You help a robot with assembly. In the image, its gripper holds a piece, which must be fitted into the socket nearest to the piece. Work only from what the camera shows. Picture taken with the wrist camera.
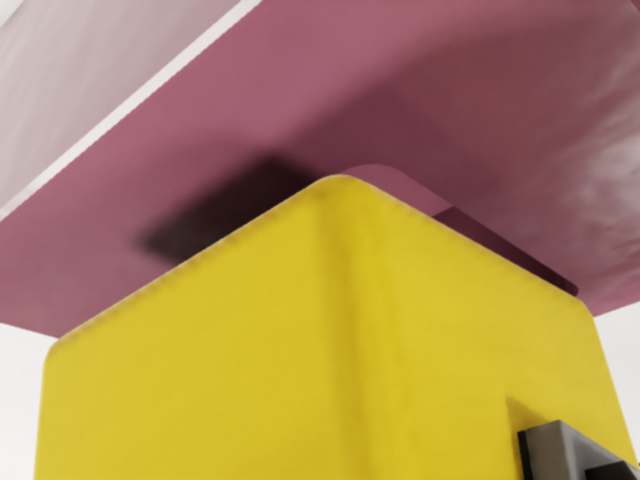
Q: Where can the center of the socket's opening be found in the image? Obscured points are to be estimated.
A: (349, 304)
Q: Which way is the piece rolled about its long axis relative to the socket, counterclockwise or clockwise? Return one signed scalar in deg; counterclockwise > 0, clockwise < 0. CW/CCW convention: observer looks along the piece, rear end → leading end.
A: 0
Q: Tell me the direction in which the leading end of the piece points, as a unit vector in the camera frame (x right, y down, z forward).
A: [-0.10, -0.87, 0.49]
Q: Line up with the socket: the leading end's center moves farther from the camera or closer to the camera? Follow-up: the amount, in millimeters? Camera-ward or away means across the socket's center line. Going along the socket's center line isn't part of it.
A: farther, 22.5 mm
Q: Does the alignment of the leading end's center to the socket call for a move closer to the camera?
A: no
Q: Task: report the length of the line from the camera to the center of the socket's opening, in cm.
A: 15.4 cm
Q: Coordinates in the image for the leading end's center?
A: (322, 314)
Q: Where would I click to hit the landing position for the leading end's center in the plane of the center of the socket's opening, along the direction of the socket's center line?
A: (318, 253)
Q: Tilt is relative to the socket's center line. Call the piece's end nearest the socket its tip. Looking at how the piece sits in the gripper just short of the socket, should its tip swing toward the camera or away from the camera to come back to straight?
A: Its tip should swing 2° away from the camera.
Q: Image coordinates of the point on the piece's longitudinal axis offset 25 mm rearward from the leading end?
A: (338, 459)
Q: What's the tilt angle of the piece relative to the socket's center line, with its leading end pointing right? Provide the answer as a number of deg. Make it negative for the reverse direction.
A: -2
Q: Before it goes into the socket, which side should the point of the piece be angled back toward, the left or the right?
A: It should be angled back toward the right.
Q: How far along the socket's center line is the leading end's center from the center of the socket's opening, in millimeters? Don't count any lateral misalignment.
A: 12.2 mm
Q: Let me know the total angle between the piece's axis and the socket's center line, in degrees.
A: 3°
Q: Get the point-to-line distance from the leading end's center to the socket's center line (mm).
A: 23.1 mm
